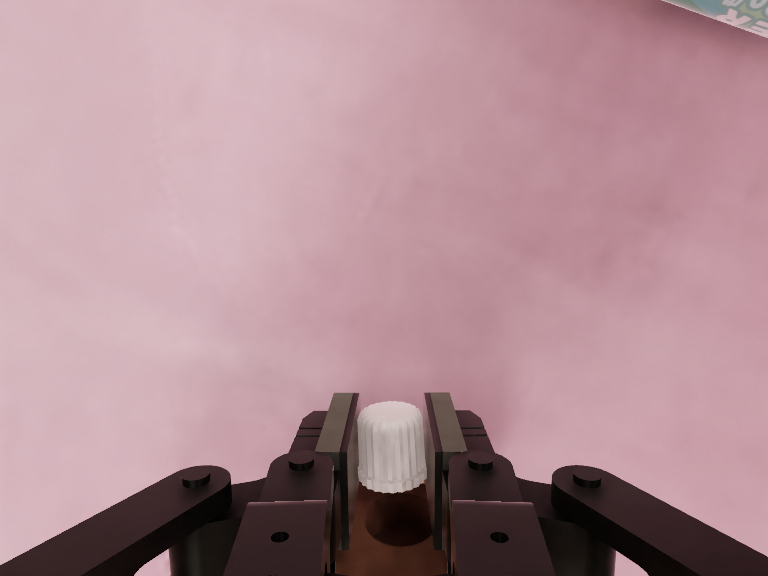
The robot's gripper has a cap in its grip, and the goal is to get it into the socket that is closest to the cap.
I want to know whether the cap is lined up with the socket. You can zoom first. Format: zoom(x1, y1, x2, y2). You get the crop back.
zoom(300, 326, 550, 576)
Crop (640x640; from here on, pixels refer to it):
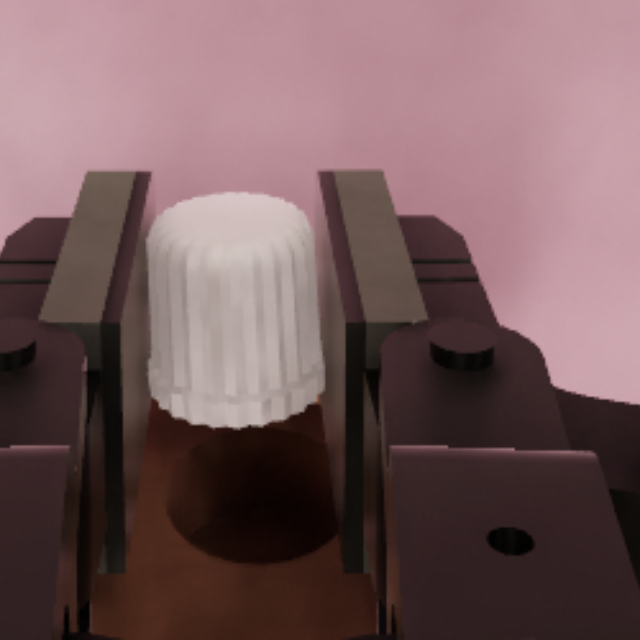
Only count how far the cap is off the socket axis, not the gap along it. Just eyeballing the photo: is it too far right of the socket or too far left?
It's too far left.
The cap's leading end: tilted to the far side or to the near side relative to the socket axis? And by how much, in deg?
near side, 9.7°
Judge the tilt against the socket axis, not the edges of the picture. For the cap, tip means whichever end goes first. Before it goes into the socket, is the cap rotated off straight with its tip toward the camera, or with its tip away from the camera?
It's rotated with its tip toward the camera.
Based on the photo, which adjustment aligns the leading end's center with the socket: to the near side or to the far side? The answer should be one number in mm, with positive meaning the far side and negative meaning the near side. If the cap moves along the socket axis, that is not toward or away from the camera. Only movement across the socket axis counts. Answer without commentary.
-5.0
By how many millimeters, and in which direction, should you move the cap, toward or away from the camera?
5.0 mm toward the camera
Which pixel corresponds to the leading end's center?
(237, 381)
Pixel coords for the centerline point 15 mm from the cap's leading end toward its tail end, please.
(230, 237)
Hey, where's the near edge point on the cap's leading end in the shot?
(239, 429)
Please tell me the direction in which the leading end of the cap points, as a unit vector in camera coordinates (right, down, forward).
[0.05, 0.98, 0.18]
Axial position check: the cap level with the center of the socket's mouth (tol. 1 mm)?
no
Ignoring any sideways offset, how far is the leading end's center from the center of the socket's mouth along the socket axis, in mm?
9.0 mm
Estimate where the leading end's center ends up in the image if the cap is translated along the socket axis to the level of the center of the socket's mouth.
(241, 456)
